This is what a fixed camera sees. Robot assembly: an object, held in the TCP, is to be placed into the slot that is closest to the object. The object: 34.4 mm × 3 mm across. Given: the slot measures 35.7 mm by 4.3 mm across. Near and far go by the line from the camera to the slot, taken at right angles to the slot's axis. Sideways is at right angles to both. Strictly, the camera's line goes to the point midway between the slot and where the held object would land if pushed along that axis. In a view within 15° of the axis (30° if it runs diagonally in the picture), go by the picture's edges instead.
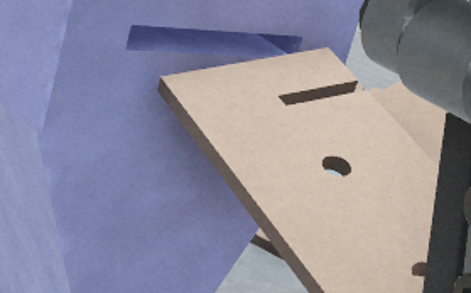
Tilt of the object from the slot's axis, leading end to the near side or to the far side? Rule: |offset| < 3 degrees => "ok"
Near side

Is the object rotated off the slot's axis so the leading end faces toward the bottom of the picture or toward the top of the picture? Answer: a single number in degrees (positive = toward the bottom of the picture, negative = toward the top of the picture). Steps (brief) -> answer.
Leading end at (245, 68)
50 mm back along its center line: (414, 271)
If it were straight, that would be at (437, 201)
The difference has a component of 71.7 px toward the bottom of the picture
At about 6.87 px/mm, that's 71.7 / 6.87 = 10.4 mm
Its rear end leans asin(10.4 / 50) = 12° that way, so its leading end points toward the top of the picture
Answer: -12

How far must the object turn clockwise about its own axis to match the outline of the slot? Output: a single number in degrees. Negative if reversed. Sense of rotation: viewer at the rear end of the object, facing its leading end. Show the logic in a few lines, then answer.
Across its leading end, its midline runs from (158, 83) to (326, 54)
Matched to the slot, that would run from (164, 66) to (319, 69)
So it's rolled about 12° counterclockwise
Answer: 12

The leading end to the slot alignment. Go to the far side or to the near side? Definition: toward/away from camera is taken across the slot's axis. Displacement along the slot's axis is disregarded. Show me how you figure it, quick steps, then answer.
Leading end at (245, 68), slot at (217, 42)
Gap along the axis ≈ 1.0 mm
Pushed straight in, it lands at (242, 66)
Its miss has a component of 33.5 px to the far side
Scale that way ≈ 4.42 px/mm
Offset = 33.5 / 4.42 = 7.6 mm
Answer: Near side

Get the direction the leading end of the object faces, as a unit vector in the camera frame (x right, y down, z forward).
[-0.46, -0.63, 0.63]

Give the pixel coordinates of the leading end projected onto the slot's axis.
(220, 44)
